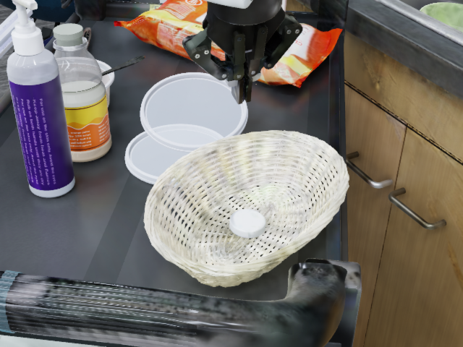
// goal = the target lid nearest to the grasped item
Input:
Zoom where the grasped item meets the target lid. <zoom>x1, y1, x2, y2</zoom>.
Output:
<zoom>60, 0, 290, 230</zoom>
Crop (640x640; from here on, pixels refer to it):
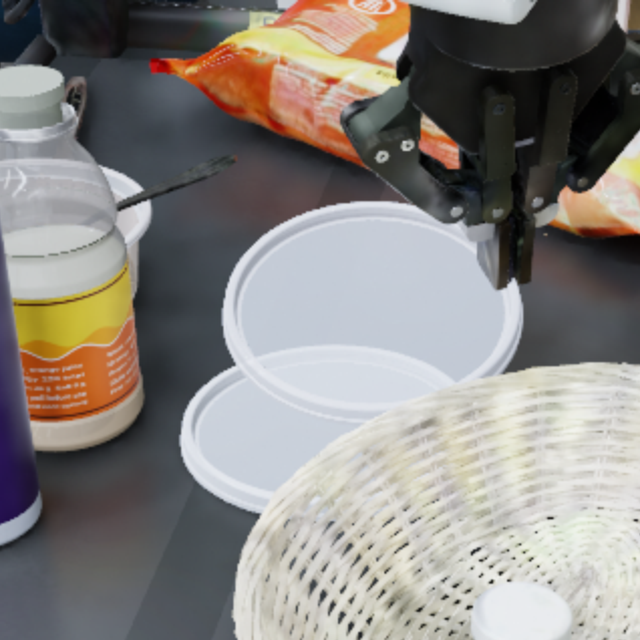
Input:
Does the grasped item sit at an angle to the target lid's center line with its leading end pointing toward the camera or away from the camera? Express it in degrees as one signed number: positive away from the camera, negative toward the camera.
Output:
16
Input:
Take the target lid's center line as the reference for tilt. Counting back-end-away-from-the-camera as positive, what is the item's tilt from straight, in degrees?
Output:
-16 degrees
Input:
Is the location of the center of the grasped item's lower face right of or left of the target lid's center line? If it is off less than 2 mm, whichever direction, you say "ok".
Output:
right
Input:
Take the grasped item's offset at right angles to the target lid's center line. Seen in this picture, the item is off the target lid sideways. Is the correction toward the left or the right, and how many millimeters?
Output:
Toward the left, 19 mm
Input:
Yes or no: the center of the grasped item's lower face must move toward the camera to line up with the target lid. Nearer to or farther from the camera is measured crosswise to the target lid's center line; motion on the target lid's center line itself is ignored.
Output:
yes
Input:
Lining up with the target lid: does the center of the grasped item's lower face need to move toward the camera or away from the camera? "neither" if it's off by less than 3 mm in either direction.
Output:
toward
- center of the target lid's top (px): (328, 417)
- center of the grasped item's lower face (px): (373, 314)
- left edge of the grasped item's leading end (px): (222, 318)
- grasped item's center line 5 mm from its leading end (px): (373, 305)
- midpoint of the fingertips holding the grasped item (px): (502, 271)
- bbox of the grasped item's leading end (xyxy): [223, 213, 522, 426]
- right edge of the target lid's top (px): (474, 413)
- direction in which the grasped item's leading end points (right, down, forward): [-0.03, 0.64, 0.77]
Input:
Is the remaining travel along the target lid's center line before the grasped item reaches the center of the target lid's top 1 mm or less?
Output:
no
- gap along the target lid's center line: 37 mm
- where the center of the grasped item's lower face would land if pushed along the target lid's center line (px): (375, 393)
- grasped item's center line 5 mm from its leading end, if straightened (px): (373, 303)
